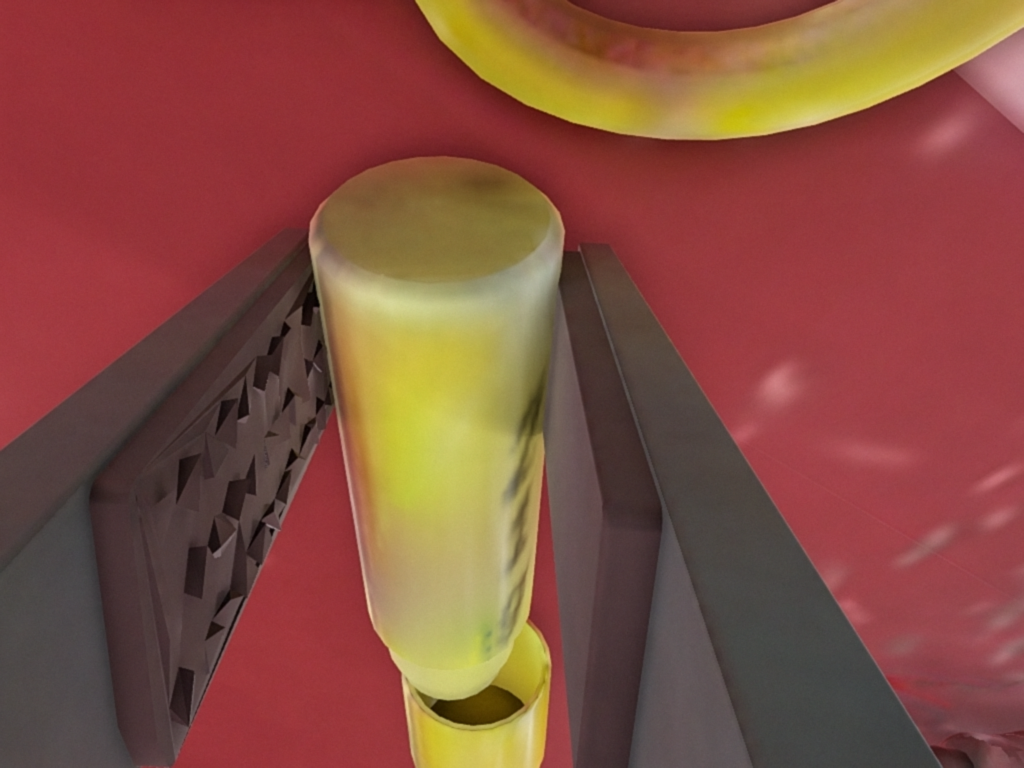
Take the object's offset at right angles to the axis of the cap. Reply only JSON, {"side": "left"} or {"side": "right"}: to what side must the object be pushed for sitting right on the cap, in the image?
{"side": "right"}
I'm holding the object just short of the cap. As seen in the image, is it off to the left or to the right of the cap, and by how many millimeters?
To the left, 3.9 mm
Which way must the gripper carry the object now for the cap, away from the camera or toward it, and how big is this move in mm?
Toward the camera, 2.2 mm.
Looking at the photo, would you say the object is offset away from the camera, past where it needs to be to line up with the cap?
Yes
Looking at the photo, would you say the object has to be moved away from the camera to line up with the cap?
No
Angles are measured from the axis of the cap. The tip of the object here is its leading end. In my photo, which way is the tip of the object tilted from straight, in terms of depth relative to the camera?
Away from the camera
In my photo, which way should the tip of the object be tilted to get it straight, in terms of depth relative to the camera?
Toward the camera
